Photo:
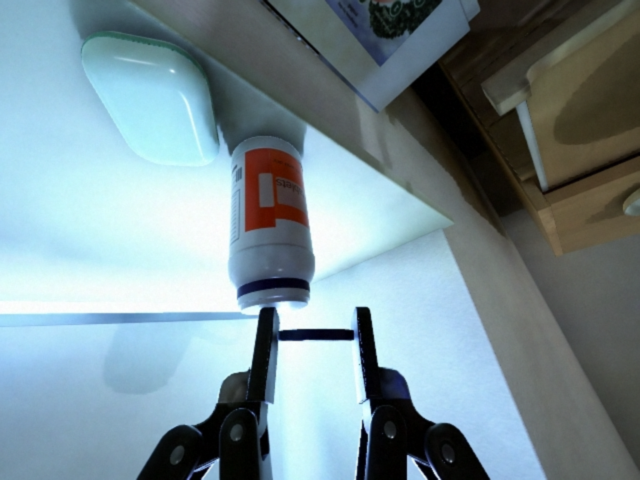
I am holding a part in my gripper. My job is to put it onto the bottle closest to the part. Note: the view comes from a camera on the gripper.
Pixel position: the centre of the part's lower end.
x=316, y=330
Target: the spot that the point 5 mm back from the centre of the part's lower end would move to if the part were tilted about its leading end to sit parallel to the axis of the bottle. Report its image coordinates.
x=318, y=341
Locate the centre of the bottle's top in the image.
x=275, y=309
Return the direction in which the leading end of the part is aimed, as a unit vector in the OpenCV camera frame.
[0.00, -0.91, 0.42]
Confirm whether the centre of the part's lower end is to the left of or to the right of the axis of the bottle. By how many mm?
Right, 20.3 mm
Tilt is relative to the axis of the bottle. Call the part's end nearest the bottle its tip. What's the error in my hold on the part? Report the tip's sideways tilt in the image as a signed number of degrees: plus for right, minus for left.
8°
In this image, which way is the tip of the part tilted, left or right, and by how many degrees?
Right, 8 degrees
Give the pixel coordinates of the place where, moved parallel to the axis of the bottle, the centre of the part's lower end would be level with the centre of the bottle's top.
x=313, y=303
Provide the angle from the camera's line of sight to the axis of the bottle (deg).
80 degrees
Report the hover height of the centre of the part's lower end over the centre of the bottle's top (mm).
13.6 mm
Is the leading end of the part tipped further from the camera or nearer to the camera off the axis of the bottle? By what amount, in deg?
Nearer, 2 degrees
